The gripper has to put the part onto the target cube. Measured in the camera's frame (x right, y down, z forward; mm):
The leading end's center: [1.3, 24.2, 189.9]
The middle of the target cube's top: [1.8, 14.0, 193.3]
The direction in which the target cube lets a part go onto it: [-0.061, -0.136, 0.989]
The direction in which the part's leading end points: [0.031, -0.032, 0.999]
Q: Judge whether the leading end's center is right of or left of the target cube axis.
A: Left
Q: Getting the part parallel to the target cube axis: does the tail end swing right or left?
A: Right
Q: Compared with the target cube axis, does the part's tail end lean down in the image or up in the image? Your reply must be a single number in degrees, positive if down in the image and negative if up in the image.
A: -6
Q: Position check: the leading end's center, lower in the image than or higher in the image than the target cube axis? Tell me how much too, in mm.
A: Lower, 10 mm
